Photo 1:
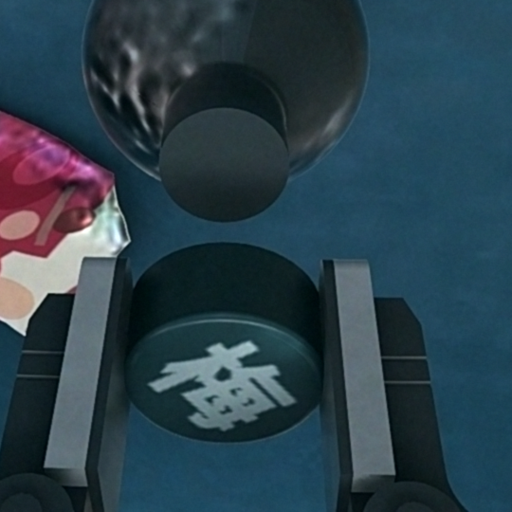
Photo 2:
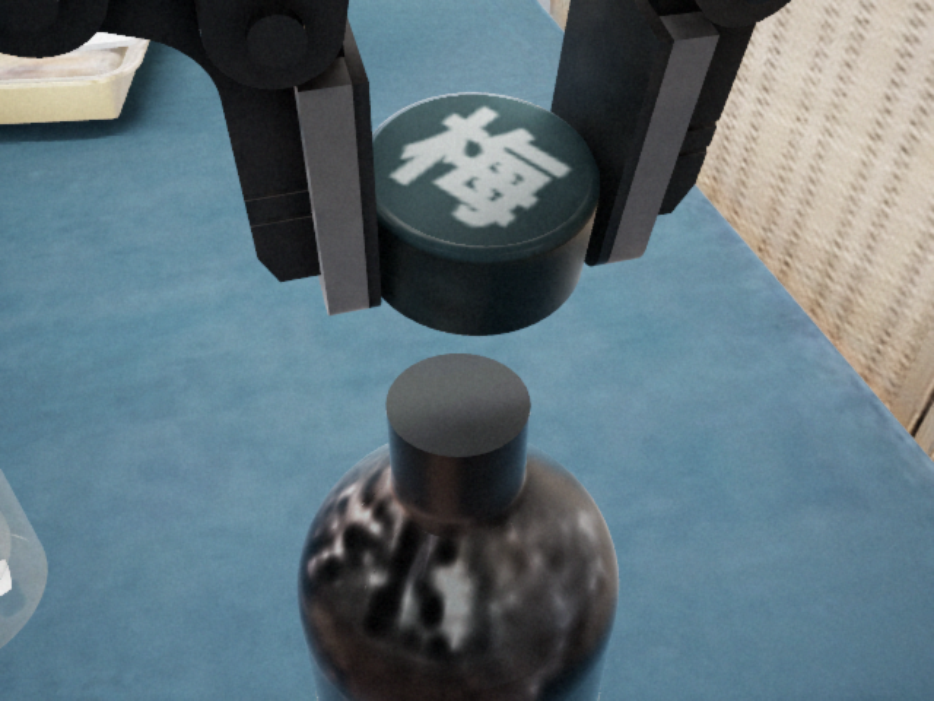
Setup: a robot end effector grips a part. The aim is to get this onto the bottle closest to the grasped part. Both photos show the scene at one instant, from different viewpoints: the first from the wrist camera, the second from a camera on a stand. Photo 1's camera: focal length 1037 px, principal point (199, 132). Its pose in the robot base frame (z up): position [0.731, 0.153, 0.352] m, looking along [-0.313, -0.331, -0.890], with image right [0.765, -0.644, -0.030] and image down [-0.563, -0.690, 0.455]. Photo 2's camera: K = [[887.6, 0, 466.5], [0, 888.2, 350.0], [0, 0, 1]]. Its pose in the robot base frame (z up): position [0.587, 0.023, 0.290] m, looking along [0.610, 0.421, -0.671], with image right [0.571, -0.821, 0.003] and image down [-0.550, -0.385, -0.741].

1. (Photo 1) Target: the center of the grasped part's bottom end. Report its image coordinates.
(225, 308)

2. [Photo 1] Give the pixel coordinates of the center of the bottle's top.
(224, 166)

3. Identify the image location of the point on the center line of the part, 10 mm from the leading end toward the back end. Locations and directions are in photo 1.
(224, 359)

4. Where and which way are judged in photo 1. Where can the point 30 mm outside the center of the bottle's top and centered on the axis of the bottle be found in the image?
(222, 258)

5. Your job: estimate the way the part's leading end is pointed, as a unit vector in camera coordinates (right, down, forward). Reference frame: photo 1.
[0.04, -0.63, 0.78]

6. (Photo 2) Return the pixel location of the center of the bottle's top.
(458, 401)

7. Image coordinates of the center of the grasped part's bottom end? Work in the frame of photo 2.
(472, 249)

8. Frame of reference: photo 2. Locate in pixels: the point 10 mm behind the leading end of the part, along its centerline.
(477, 195)

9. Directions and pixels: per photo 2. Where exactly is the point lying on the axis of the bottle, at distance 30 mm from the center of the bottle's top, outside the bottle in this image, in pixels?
(457, 254)

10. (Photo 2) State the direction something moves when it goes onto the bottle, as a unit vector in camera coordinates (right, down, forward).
[0.00, 0.74, 0.67]

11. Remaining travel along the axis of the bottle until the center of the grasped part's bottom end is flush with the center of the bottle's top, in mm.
35 mm

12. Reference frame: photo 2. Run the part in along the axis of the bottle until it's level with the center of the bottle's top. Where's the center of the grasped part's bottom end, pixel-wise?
(471, 426)

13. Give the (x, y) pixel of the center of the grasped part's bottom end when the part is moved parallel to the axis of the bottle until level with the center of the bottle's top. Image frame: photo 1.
(226, 195)

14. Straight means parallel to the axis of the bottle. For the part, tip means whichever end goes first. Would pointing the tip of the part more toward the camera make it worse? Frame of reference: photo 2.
No

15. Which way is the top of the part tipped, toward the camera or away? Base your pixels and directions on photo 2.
toward

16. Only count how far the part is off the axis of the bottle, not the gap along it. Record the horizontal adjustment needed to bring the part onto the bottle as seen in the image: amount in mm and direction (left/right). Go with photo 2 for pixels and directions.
2 mm left

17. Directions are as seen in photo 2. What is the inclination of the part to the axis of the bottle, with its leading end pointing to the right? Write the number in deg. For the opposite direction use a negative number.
-3

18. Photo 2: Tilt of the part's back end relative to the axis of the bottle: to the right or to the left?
Right

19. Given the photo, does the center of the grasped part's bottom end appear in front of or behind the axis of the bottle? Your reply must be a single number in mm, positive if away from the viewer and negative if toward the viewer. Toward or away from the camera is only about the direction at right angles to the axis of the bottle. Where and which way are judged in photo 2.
-6

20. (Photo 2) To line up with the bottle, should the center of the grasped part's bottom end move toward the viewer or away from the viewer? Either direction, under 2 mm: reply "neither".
Away
